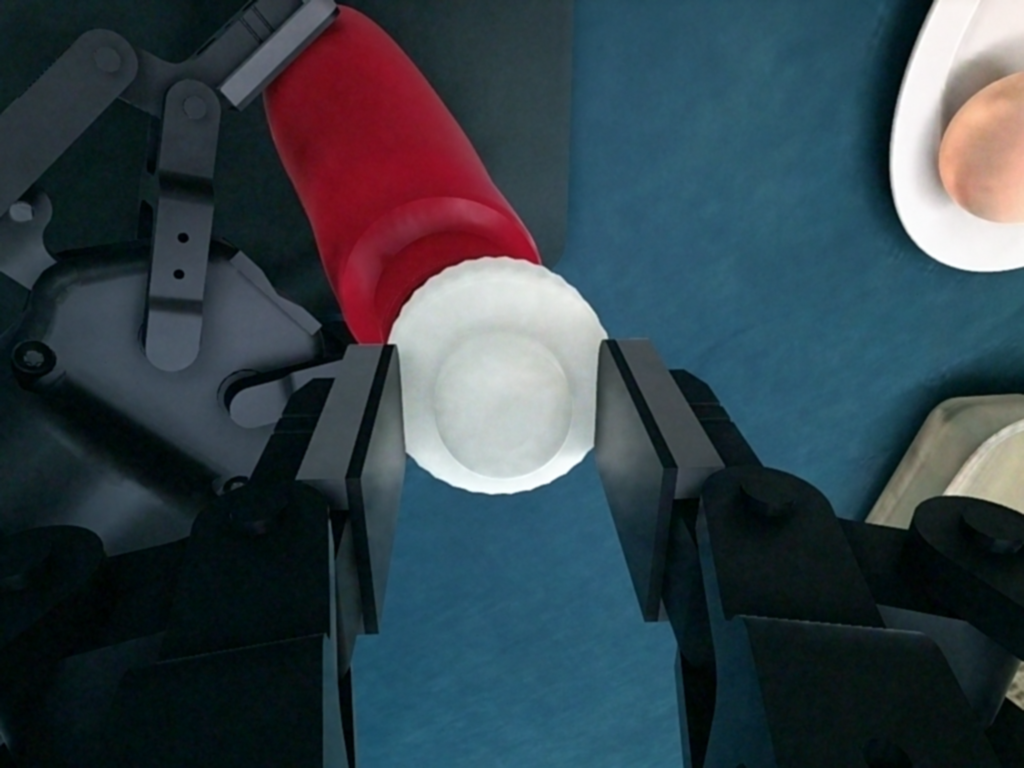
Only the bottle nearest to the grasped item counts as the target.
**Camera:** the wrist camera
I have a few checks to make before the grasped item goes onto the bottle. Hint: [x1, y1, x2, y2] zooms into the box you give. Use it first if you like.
[360, 170, 770, 580]
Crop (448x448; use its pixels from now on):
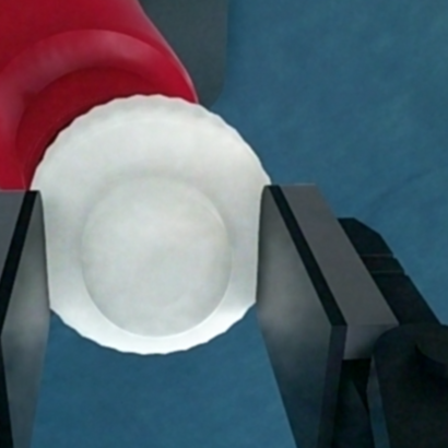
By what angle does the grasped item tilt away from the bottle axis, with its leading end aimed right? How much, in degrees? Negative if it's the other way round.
4
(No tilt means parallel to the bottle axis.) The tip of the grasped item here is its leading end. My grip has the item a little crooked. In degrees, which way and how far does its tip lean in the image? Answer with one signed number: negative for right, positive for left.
-4°
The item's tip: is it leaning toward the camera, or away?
away
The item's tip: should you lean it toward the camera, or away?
toward
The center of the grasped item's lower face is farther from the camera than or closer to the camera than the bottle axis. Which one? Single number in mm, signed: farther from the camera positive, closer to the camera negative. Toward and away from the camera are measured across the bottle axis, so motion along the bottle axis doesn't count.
1.5
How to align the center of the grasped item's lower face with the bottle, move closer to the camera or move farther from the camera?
closer
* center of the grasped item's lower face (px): (149, 215)
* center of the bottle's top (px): (110, 174)
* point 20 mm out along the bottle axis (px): (140, 241)
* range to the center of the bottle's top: 13.4 cm
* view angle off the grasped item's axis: 14°
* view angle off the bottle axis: 34°
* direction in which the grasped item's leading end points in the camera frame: [-0.06, -0.26, 0.96]
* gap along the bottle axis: 13.0 mm
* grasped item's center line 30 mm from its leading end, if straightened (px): (209, 341)
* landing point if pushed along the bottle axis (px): (129, 173)
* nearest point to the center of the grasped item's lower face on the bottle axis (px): (129, 216)
